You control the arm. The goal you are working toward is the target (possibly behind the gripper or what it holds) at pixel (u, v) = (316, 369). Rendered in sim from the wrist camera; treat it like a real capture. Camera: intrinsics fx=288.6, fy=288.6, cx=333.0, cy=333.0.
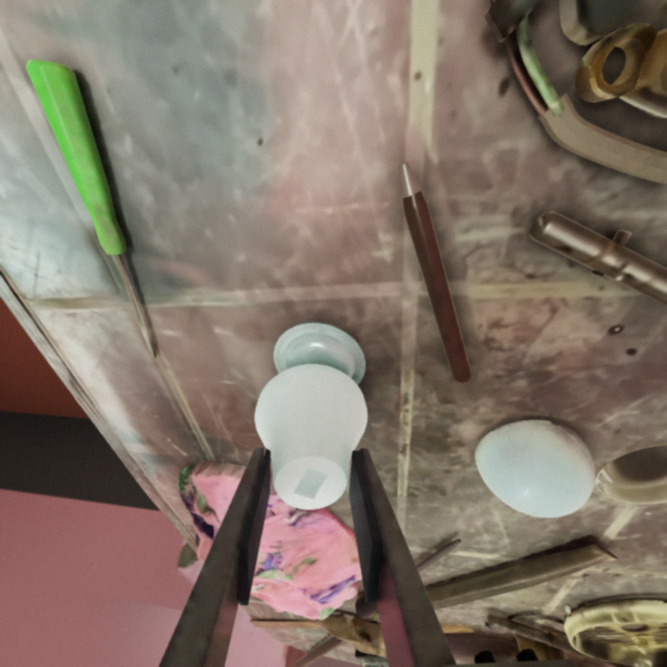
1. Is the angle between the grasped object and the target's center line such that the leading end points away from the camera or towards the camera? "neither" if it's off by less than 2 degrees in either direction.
away
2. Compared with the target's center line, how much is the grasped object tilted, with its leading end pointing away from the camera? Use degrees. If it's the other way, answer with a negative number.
+13
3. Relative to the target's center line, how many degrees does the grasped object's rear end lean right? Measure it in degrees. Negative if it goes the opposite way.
+8
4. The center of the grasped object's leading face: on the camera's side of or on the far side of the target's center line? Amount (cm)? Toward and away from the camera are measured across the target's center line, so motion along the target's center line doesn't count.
far side, 2.1 cm
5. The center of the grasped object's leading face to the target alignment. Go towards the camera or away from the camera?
towards
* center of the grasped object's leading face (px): (311, 410)
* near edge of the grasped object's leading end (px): (323, 363)
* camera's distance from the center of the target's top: 15.4 cm
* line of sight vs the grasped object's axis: 36 degrees
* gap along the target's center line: 0.9 cm
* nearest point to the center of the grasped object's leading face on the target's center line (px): (313, 380)
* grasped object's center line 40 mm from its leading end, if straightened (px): (292, 480)
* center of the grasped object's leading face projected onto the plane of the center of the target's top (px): (315, 398)
